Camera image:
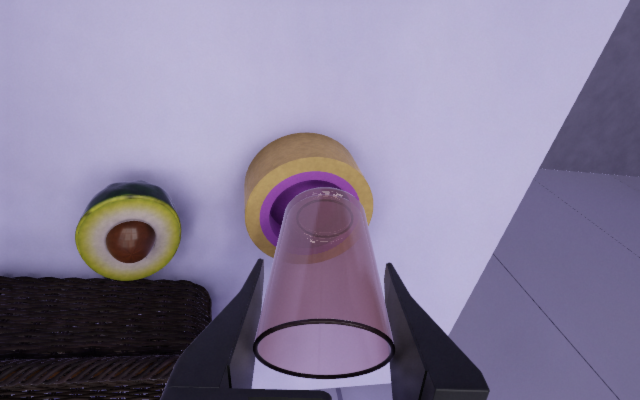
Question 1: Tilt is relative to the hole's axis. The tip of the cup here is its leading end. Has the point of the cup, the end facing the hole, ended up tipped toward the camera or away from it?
Toward the camera
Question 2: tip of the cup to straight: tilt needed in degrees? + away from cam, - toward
+9°
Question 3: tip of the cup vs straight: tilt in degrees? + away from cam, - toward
-9°
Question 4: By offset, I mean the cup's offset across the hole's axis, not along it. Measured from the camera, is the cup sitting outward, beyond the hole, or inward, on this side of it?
Inward
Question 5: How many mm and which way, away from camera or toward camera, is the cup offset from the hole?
4.7 mm toward the camera.
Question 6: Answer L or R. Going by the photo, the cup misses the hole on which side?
R
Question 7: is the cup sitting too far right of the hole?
yes
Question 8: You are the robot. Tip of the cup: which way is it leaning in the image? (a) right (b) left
a
